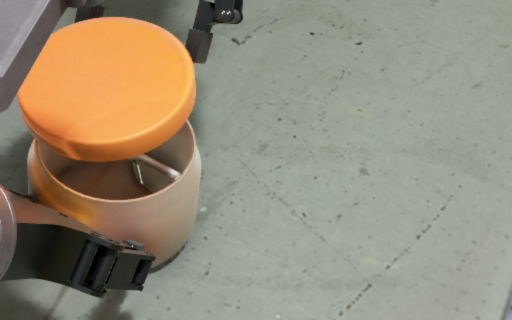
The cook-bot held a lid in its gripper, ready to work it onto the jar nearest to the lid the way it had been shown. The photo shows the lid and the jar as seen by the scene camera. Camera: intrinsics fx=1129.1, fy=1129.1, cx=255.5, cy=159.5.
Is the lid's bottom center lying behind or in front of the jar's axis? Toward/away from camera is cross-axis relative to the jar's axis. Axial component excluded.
Behind
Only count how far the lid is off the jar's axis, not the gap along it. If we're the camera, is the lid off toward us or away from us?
away from us
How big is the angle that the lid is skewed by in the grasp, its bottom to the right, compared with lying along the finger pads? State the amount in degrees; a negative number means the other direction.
-0.4
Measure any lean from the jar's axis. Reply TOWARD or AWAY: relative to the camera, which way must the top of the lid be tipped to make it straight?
AWAY
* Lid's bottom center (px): (108, 94)
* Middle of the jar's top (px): (116, 141)
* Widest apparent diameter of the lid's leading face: 177 px
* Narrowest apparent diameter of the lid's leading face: 126 px
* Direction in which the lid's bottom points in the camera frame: [0.01, 0.64, 0.77]
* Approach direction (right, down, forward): [-0.12, 0.67, 0.73]
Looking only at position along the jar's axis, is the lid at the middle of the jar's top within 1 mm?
No
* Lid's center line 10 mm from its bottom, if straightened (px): (108, 80)
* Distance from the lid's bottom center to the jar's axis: 16.1 mm
